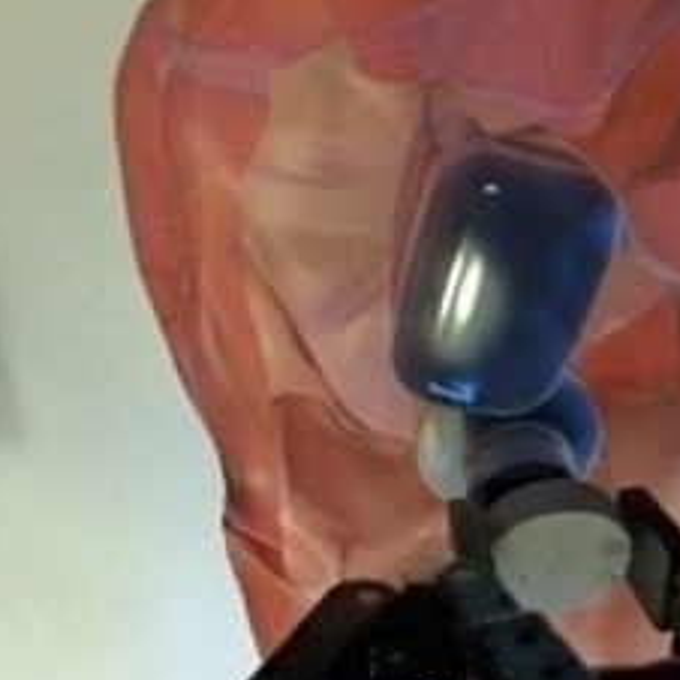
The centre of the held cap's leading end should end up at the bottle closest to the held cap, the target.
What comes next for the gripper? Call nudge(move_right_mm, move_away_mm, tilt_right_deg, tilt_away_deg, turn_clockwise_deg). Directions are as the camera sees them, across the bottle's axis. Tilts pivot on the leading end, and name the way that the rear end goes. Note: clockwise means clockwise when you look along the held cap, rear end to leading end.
nudge(-3.9, -0.5, 0, 5, 0)
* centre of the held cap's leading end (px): (548, 537)
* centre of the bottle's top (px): (524, 503)
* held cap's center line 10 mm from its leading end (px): (556, 565)
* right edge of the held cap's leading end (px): (621, 517)
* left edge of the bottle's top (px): (469, 518)
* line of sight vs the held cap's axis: 46.9°
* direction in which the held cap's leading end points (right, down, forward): [-0.04, -0.61, 0.79]
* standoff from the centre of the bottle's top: 13 mm
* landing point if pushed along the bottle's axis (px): (539, 501)
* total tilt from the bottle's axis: 4.5°
